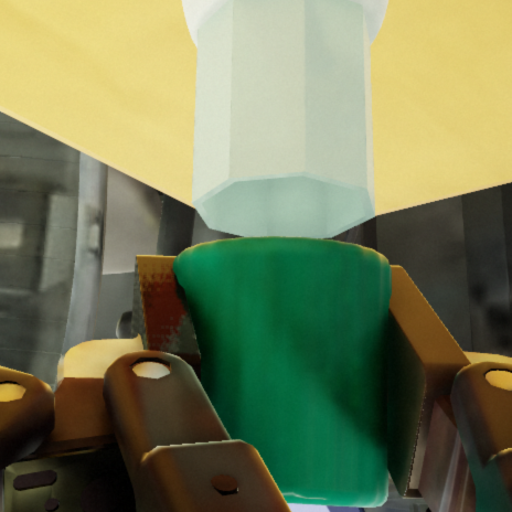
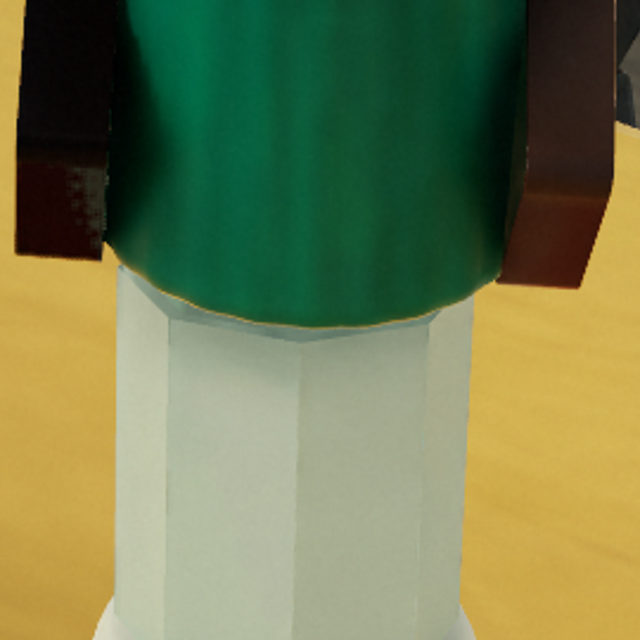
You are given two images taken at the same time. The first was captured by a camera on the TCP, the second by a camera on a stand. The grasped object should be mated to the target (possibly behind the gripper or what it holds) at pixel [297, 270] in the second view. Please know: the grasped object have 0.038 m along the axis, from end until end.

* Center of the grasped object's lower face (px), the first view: [280, 258]
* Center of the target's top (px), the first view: [283, 210]
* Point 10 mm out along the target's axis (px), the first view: [283, 269]
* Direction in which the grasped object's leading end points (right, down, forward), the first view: [0.06, -0.98, 0.21]
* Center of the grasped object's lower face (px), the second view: [309, 227]
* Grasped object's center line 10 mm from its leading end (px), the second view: [314, 117]
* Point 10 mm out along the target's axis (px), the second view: [301, 156]
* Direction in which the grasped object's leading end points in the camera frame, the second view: [-0.10, 0.83, 0.55]
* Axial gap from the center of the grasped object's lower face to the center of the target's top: 6 mm
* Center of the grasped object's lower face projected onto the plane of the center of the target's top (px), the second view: [306, 297]
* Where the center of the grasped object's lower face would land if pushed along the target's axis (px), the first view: [280, 223]

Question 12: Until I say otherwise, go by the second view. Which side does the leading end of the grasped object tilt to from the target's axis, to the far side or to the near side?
Far side

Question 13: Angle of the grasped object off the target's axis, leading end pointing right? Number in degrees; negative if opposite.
-1

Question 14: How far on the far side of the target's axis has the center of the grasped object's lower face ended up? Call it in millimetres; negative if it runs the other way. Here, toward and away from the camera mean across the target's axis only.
-6

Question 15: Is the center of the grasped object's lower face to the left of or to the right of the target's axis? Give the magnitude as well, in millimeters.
1 mm right
